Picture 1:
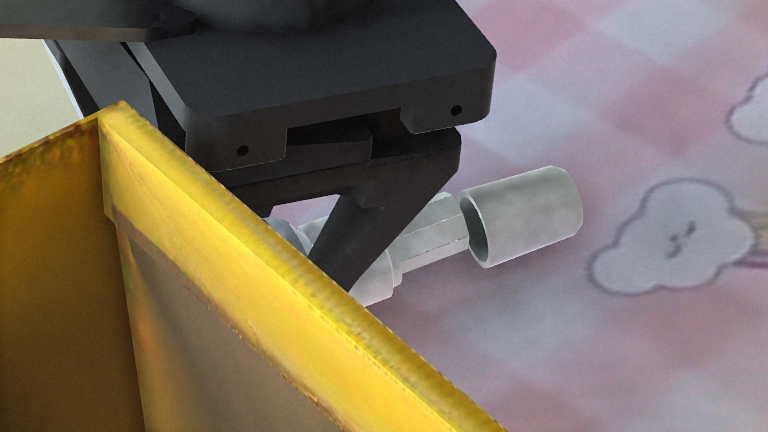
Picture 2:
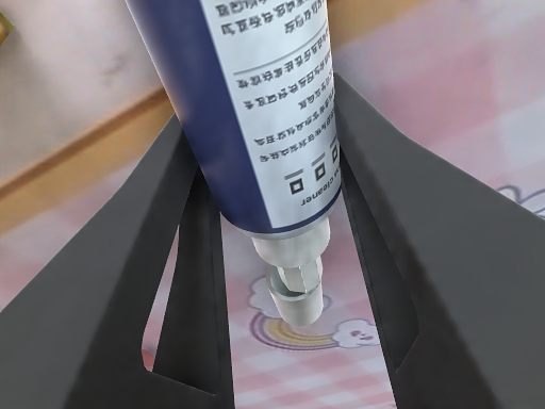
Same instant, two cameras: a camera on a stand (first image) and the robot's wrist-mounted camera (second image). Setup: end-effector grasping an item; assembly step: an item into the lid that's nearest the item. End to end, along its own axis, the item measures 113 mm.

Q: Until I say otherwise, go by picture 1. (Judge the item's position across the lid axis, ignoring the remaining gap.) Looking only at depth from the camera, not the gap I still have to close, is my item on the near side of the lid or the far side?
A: It's on the far side.
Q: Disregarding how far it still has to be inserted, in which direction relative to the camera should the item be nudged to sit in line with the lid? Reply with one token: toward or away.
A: toward
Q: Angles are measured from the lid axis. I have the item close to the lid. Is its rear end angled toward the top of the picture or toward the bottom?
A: Bottom
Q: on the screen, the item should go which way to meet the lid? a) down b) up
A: a
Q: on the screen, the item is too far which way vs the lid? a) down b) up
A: b
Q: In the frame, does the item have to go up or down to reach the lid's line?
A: It has to go down in the frame.
